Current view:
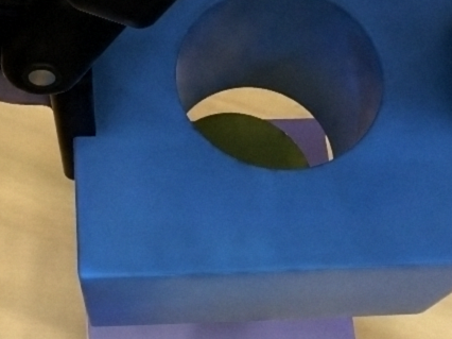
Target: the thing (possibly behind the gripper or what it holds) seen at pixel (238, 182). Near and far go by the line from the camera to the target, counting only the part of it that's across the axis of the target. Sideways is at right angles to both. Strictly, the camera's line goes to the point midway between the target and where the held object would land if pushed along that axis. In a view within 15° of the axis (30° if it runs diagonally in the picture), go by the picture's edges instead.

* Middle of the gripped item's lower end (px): [248, 160]
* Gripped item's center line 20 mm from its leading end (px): [262, 120]
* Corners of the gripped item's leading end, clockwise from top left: [81, 23], [389, 13], [435, 314], [89, 328]
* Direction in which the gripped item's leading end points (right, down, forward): [-0.01, 0.28, 0.96]
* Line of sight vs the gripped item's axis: 26.0°
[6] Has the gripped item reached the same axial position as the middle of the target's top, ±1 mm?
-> No
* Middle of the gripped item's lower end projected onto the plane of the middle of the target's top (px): [241, 176]
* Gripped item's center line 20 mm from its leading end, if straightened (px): [269, 120]
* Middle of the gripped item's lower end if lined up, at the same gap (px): [246, 167]
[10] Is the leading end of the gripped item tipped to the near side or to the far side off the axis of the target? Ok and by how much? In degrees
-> 1.9° to the far side
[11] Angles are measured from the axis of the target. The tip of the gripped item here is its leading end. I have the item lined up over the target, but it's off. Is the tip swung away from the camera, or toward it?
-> Away from the camera.
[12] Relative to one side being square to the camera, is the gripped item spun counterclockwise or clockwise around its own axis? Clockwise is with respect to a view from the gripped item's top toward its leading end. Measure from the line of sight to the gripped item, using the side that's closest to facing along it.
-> Counterclockwise
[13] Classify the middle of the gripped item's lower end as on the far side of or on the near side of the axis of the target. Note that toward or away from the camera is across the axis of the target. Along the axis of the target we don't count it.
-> Far side
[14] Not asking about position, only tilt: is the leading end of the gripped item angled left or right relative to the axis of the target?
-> Right
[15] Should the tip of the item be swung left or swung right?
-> It should be swung left.
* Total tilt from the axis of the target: 4.0°
